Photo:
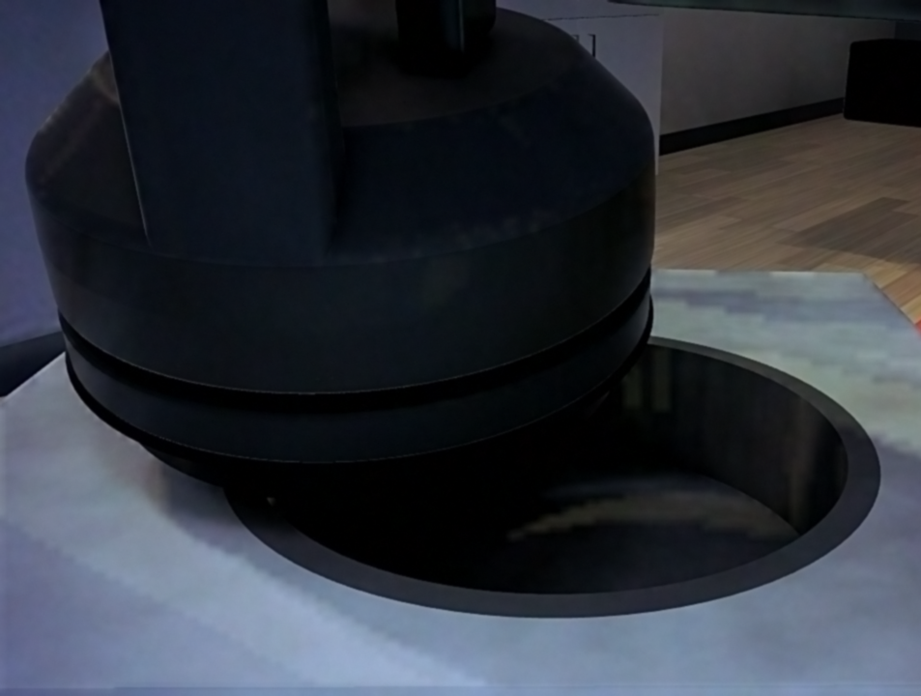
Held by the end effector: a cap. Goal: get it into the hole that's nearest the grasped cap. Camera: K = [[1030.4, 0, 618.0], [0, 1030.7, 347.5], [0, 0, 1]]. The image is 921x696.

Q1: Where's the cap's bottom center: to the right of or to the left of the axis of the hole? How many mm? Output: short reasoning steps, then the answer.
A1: Bottom at (379, 345), hole at (557, 431)
Gap along the axis ≈ 9.4 mm
Pushed straight in, it lands at (381, 405)
Its miss has a component of 175.0 px left
Scale that way ≈ 7.05 px/mm
Offset = 175.0 / 7.05 = 24.8 mm
=> Left, 24.8 mm
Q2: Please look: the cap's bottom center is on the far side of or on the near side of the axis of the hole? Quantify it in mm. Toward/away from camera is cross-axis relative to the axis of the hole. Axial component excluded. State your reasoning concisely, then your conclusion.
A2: Bottom at (379, 345), hole at (557, 431)
Gap along the axis ≈ 9.4 mm
Pushed straight in, it lands at (381, 405)
Its miss has a component of 31.1 px to the far side
Scale that way ≈ 2.85 px/mm
Offset = 31.1 / 2.85 = 10.9 mm
=> Far side, 10.9 mm
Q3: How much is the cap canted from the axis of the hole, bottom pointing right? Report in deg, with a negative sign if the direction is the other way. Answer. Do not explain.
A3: 2
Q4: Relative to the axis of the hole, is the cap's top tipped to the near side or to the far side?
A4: Near side
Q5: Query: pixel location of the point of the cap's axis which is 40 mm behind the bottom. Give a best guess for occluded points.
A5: (351, 67)
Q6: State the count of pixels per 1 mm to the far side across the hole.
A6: 3.1
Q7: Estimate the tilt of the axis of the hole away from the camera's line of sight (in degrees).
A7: 65°
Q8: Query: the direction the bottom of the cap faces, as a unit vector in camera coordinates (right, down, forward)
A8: [-0.03, 0.85, 0.52]
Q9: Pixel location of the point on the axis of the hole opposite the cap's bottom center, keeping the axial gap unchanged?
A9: (558, 369)
